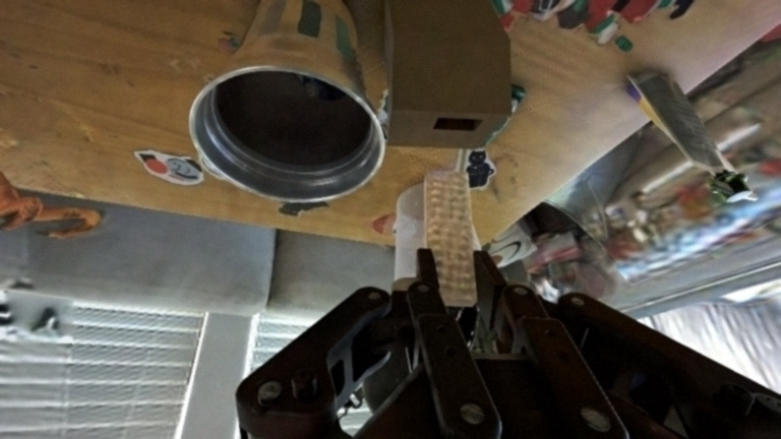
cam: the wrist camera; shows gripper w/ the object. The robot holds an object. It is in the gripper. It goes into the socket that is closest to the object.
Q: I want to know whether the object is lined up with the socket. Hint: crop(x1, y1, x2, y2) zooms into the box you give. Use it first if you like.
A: crop(290, 40, 570, 320)
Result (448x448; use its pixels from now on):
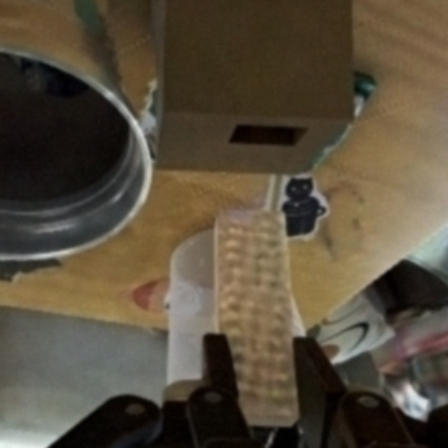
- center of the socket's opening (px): (267, 135)
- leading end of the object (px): (248, 220)
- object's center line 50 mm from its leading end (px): (253, 346)
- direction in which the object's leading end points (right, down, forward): [0.04, -0.89, 0.45]
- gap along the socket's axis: 33 mm
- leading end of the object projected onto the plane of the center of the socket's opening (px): (248, 137)
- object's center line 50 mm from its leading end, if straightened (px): (248, 354)
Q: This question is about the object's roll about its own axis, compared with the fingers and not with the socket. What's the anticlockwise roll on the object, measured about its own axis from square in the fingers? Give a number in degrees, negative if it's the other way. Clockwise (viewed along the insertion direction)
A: +1
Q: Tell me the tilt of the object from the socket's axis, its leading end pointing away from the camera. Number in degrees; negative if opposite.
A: +20
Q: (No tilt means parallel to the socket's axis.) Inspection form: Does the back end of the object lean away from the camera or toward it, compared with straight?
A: The back end leans 20° toward the camera.
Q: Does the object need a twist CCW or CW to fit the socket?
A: It needs a 5° twist CW.
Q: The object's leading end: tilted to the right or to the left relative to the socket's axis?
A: left
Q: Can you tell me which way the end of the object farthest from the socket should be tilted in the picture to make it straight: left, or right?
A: Left
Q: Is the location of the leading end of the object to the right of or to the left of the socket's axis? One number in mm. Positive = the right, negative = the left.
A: -7
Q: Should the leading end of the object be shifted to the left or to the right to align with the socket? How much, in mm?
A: right, 7 mm
